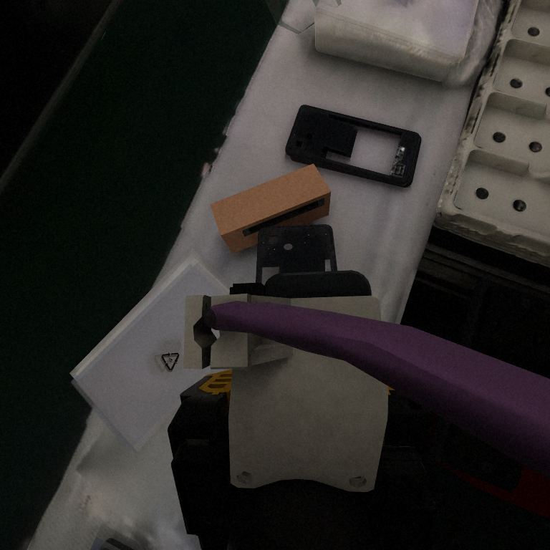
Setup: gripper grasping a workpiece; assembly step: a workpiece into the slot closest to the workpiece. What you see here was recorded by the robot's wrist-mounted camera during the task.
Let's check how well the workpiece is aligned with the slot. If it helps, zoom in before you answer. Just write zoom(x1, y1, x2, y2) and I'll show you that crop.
zoom(220, 150, 380, 310)
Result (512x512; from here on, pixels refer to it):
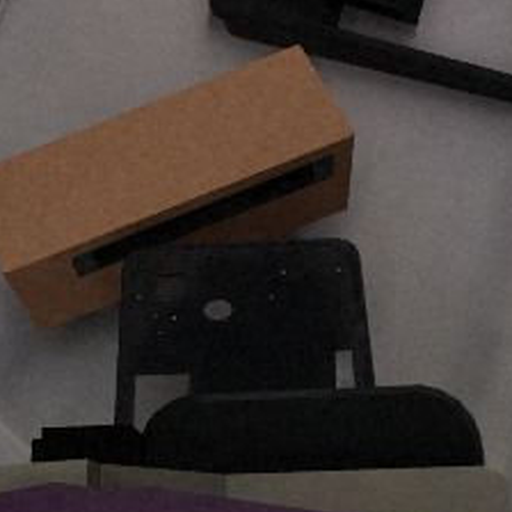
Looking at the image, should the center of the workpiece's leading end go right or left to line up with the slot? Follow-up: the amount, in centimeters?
Left, 0.55 cm
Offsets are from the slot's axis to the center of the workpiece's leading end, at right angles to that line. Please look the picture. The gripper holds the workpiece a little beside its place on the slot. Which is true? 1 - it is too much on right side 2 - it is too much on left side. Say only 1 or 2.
1
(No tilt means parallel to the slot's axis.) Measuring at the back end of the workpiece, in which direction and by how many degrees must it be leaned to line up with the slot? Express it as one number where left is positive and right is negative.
-20°
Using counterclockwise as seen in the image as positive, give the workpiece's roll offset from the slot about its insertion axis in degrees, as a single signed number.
-3
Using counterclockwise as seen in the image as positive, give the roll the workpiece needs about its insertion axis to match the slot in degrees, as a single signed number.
3
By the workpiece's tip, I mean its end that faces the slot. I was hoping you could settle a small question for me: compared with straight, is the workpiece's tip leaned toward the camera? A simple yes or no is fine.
No
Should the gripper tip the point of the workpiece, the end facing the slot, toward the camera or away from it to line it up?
Toward the camera
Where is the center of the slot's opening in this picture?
(204, 216)
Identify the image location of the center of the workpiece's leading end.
(239, 246)
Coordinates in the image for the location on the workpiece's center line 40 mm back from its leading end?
(242, 353)
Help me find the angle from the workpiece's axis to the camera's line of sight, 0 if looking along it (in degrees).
52°
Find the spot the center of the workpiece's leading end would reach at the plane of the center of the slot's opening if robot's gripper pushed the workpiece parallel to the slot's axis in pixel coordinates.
(220, 210)
